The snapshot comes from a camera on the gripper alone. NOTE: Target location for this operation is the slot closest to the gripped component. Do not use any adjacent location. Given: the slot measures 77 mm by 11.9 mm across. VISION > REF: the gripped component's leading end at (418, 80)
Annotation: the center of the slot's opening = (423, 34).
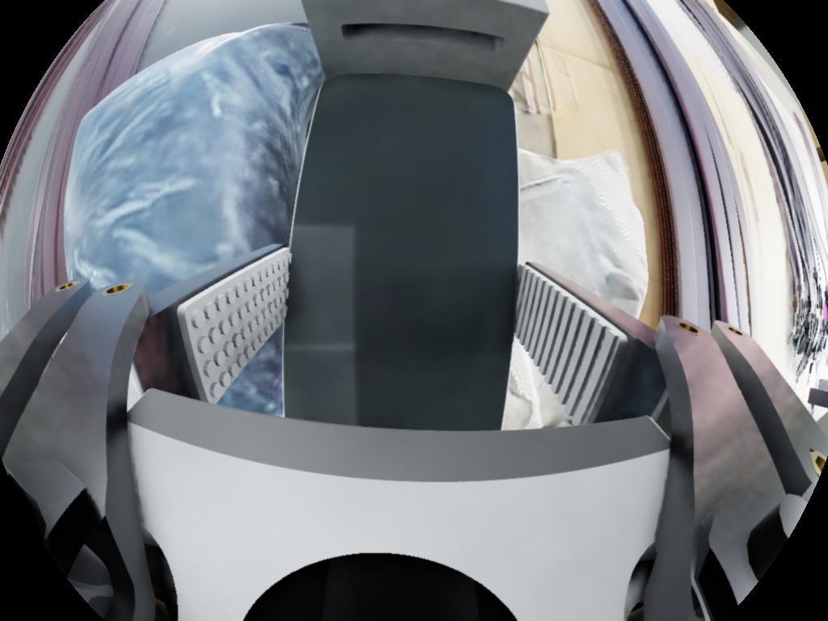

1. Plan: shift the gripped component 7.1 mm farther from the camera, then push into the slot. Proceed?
Yes. It's already straight, so go ahead.
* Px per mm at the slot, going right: 2.1
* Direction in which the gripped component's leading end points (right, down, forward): [0.07, -1.00, -0.02]
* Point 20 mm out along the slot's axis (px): (420, 59)
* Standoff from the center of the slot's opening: 40.4 mm
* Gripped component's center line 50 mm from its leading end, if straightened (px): (409, 191)
